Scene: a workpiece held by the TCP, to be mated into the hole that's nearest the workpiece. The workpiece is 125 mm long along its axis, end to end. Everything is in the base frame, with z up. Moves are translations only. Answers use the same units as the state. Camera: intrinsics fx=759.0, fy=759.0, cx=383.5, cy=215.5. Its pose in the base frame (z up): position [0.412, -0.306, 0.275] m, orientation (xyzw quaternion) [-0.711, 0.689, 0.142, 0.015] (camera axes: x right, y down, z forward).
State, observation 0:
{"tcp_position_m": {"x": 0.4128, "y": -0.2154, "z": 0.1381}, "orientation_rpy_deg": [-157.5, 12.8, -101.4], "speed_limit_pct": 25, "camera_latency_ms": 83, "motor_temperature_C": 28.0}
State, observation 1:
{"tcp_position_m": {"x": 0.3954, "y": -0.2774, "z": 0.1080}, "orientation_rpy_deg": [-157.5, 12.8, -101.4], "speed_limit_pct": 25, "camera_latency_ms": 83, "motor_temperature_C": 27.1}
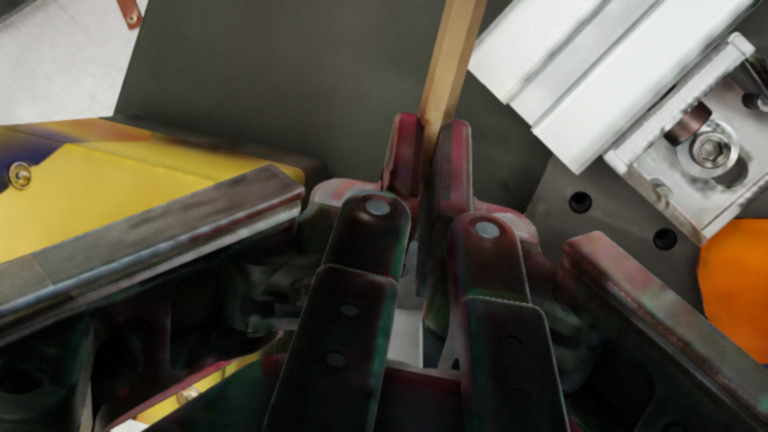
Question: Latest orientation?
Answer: [-157.5, 12.8, -101.4]
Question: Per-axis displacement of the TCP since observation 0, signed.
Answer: {"x": -0.0174, "y": -0.0620, "z": -0.0301}
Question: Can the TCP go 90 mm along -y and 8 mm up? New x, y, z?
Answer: {"x": 0.3954, "y": -0.3674, "z": 0.1160}
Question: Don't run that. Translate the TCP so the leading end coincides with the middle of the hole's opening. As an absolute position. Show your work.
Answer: Now at {"x": 0.3954, "y": -0.2774, "z": 0.1080}
Move by {"x": -0.0068, "y": 0.0006, "z": 0.0070}
x: 0.3954 - 0.0068 = 0.3886
y: -0.2774 + 0.0006 = -0.2768
z: 0.1080 + 0.0070 = 0.1150
Final answer: {"x": 0.3886, "y": -0.2768, "z": 0.1150}
